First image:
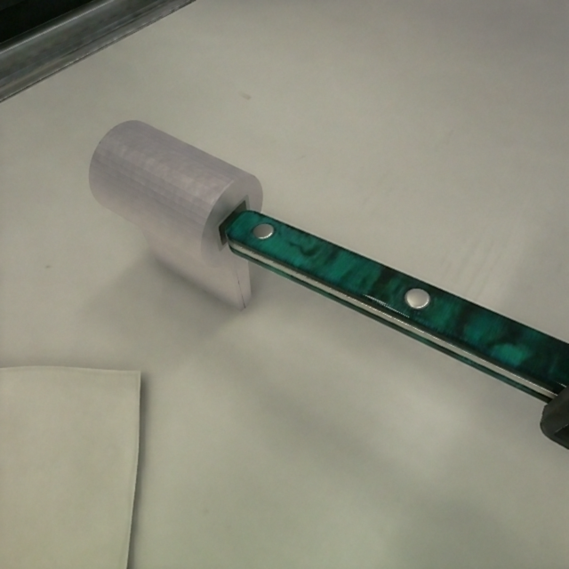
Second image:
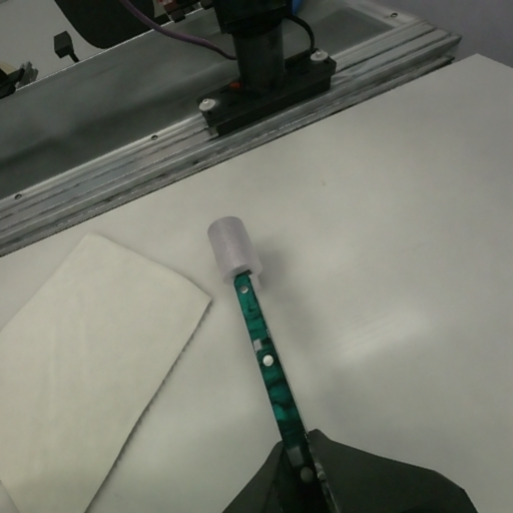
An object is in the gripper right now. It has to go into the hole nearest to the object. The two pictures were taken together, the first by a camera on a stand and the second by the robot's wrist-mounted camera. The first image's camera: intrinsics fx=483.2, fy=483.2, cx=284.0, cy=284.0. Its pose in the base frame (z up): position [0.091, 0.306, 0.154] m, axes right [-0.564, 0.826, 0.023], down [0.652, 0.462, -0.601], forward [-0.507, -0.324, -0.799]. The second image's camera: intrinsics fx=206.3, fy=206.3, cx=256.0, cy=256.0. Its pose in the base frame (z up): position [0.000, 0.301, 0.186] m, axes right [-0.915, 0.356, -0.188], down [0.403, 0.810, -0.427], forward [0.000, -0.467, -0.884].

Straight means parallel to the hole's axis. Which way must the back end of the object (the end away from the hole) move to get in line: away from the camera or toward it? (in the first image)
Away from the camera

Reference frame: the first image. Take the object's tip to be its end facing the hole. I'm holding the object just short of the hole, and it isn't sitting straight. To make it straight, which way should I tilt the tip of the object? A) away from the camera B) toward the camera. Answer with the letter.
B

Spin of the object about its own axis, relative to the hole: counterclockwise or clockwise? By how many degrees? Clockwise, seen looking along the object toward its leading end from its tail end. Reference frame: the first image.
clockwise, 1°

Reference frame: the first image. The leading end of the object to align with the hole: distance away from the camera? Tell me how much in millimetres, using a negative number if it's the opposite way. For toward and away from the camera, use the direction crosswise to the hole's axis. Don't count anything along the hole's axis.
1.3

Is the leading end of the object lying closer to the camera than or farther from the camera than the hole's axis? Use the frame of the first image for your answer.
closer

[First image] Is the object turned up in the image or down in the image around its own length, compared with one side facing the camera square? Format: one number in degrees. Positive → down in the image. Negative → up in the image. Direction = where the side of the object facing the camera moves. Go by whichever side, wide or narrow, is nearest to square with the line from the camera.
-34

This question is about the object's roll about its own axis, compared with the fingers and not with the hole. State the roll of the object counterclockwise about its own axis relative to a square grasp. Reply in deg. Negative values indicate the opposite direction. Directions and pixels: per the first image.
5

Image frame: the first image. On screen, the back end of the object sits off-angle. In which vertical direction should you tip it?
Down
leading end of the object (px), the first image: (233, 227)
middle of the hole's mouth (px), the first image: (233, 223)
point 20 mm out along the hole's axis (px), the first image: (289, 252)
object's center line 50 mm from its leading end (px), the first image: (386, 296)
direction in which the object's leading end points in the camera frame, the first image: [-0.82, -0.40, 0.41]
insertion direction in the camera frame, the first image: [-0.83, -0.46, 0.32]
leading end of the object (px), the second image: (241, 277)
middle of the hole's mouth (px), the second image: (243, 275)
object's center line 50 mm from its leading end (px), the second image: (265, 346)
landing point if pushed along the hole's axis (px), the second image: (240, 275)
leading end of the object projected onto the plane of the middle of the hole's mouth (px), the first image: (229, 225)
